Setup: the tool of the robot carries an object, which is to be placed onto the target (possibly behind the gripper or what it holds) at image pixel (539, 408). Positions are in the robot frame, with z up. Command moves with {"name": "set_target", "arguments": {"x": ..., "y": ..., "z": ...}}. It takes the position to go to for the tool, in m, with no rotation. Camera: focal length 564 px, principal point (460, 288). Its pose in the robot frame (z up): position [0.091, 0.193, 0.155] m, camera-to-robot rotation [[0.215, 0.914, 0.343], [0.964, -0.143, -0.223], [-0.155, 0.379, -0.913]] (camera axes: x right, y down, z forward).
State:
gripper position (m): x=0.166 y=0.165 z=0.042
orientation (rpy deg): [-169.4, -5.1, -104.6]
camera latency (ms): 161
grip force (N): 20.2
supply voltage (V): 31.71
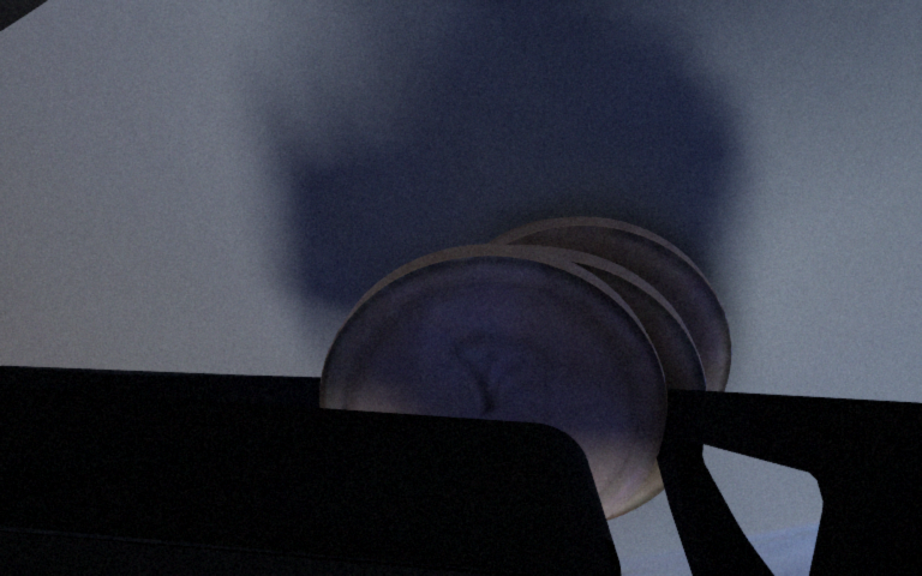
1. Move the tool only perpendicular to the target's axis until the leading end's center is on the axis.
{"name": "set_target", "arguments": {"x": 0.173, "y": 0.176, "z": 0.042}}
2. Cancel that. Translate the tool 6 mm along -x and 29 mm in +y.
{"name": "set_target", "arguments": {"x": 0.160, "y": 0.194, "z": 0.042}}
